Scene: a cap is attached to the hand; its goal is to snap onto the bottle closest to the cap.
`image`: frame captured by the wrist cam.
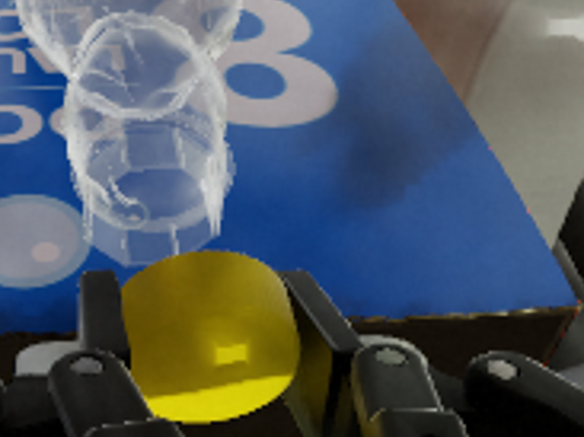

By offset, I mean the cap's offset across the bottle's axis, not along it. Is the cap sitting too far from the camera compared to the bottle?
Yes

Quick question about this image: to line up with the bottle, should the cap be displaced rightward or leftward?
It should be displaced leftward.
